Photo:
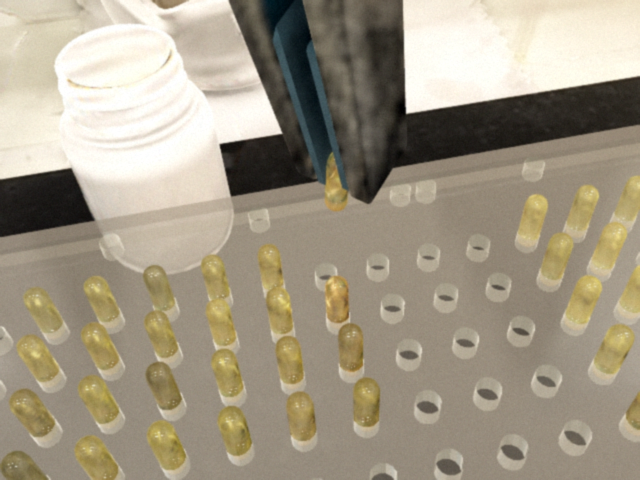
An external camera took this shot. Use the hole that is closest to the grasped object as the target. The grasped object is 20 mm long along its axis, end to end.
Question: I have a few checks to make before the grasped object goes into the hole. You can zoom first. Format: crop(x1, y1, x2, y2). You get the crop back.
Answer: crop(240, 130, 420, 310)
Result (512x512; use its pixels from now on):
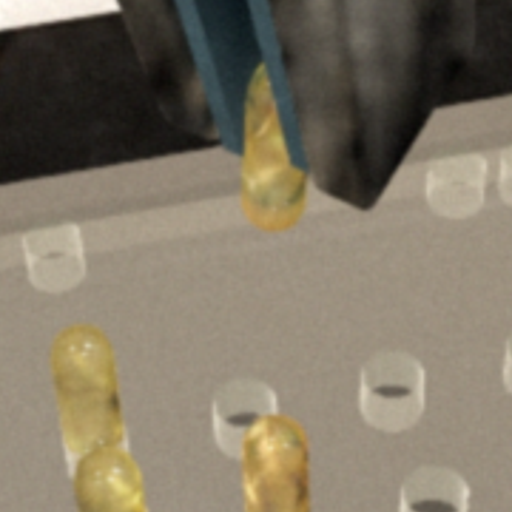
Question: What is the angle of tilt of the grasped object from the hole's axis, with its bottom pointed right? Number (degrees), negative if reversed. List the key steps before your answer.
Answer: Bottom at [272, 221]
10 mm back along its center line: [276, 145]
If it were straight, that would be at [269, 141]
The difference has a component of 6.9 px right
At about 11.27 px/mm, that's 6.9 / 11.27 = 0.6 mm
Its top leans asin(0.6 / 10) = 3° that way, so its bottom points left
Answer: -3
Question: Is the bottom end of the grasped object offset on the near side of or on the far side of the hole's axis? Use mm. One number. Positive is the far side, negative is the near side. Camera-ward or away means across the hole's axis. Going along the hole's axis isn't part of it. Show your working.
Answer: Bottom at [272, 221], hole at [244, 402]
Gap along the axis ≈ 22.5 mm
Pushed straight in, it lands at [279, 379]
Its miss has a component of 20.6 px to the far side
Scale that way ≈ 7.52 px/mm
Offset = 20.6 / 7.52 = 2.7 mm
Answer: +2.7
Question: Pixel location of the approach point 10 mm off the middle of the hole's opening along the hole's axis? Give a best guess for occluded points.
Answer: [240, 335]
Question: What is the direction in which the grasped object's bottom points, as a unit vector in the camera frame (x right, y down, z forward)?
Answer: [-0.01, 0.64, 0.77]
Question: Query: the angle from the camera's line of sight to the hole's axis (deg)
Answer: 40
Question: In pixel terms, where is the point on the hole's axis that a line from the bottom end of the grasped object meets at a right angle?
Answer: [234, 244]
